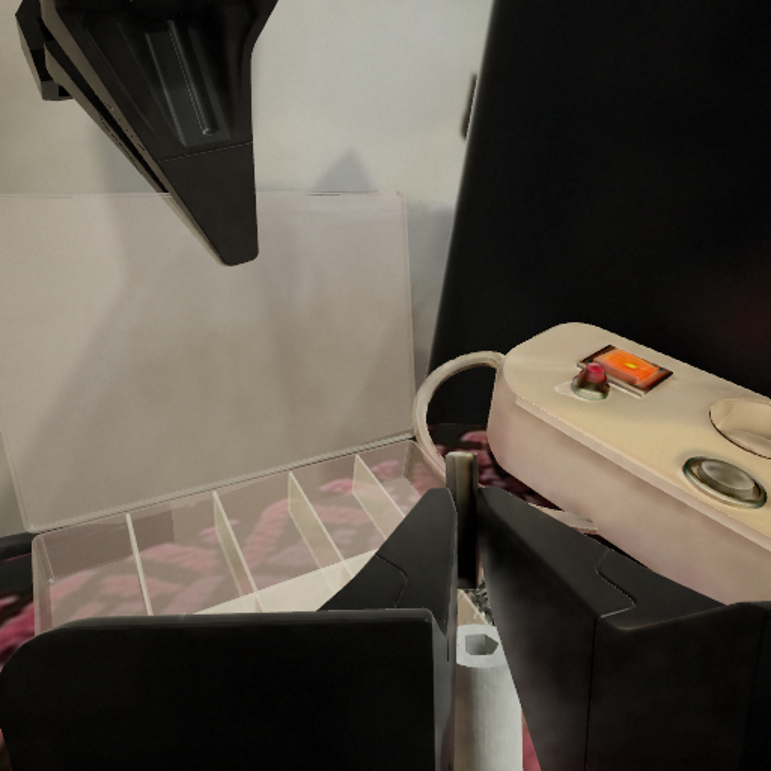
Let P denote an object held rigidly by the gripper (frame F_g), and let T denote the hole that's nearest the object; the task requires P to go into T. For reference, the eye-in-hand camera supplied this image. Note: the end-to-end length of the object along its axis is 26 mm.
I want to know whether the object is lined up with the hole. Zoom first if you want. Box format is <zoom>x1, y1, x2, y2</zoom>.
<zoom>340, 400, 680, 740</zoom>
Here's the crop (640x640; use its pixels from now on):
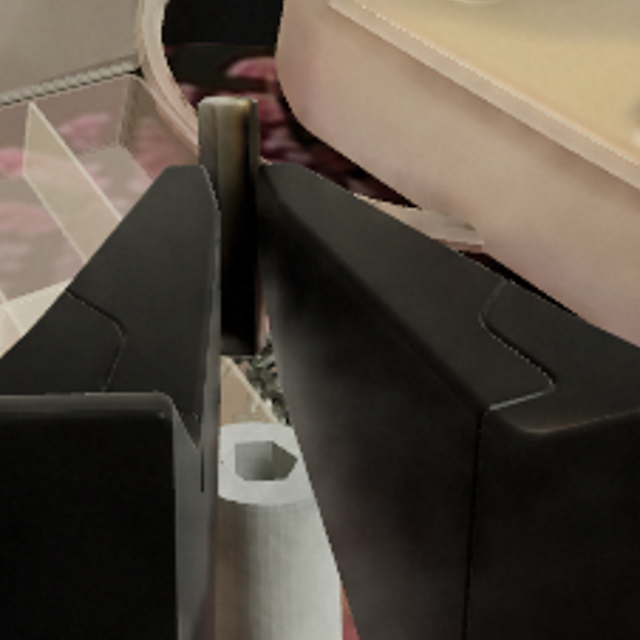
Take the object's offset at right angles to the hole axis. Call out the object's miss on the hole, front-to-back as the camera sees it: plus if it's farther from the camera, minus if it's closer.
+1.6 mm
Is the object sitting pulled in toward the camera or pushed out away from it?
Pushed out away from the camera, 1.6 mm.
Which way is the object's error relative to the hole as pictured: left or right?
Left
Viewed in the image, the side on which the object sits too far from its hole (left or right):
Left
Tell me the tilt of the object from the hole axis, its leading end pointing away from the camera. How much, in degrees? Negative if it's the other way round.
-4.8
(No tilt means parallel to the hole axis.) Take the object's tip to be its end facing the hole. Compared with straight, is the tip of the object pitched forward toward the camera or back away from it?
The tip is pitched forward toward the camera.
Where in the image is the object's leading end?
[236, 349]
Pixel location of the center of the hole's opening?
[259, 460]
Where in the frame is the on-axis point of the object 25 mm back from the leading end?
[227, 109]
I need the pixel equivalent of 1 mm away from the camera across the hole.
5.4
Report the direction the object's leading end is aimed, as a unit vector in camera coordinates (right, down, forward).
[0.04, 1.00, 0.00]
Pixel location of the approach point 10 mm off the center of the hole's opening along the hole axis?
[256, 367]
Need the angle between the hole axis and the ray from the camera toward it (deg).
60.0 deg
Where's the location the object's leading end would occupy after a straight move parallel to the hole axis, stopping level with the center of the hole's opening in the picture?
[239, 451]
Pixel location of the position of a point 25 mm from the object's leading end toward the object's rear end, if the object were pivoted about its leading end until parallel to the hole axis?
[228, 112]
